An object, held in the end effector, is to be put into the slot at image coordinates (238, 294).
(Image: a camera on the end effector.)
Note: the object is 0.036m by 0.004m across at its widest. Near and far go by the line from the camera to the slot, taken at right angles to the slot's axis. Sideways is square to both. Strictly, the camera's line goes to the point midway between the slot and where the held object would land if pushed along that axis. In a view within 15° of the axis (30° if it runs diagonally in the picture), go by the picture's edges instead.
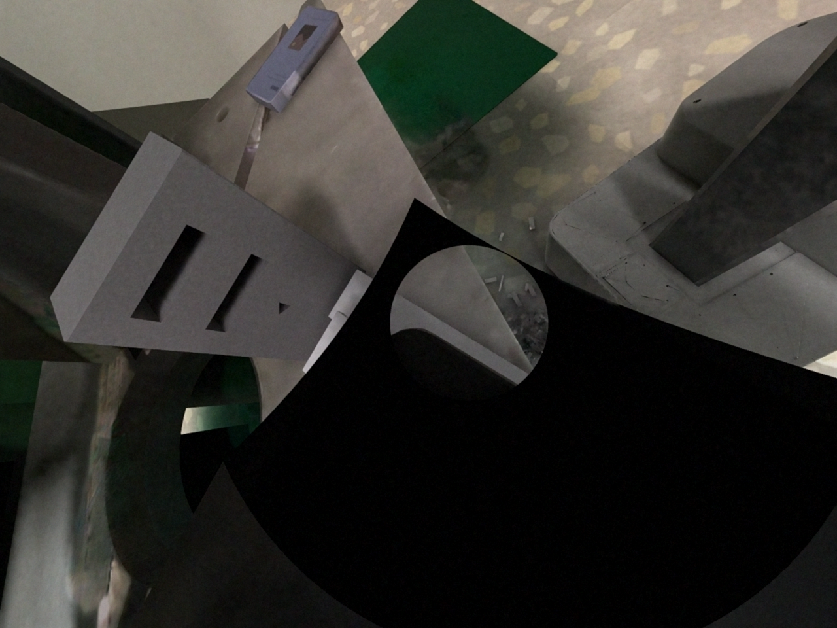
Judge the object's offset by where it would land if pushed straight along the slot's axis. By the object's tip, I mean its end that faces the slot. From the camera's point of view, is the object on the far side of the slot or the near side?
The far side
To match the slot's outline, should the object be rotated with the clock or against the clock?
with
